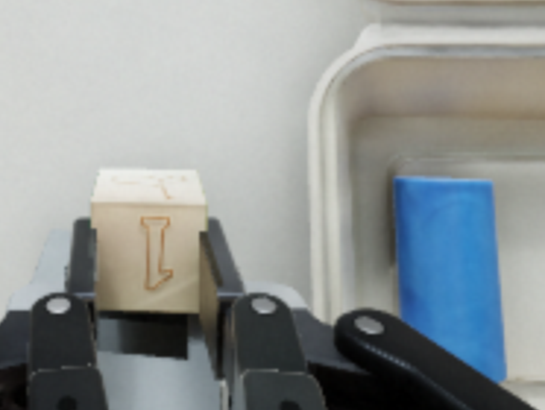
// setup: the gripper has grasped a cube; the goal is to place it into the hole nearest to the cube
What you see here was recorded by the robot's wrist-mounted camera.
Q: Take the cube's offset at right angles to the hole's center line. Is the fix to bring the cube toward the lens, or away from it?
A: Toward the lens, 5 mm.
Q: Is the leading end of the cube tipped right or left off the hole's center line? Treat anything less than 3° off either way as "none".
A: none
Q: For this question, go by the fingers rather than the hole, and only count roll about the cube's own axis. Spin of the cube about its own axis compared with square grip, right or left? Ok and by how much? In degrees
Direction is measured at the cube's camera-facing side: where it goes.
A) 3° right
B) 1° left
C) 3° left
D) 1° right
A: C
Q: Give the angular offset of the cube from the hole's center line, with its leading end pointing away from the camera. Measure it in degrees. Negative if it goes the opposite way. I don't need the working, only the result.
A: -13
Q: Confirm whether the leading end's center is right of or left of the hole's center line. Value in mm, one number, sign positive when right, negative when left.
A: 4
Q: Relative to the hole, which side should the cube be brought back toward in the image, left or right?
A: Left
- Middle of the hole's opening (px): (133, 311)
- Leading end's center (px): (147, 285)
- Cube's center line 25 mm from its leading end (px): (147, 200)
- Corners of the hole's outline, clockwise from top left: (89, 271), (189, 278), (188, 360), (69, 348)
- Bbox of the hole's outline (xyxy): [69, 271, 189, 360]
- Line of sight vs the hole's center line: 48°
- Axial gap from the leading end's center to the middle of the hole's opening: 5 mm
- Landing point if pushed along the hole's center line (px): (147, 300)
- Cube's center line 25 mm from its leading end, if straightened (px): (147, 210)
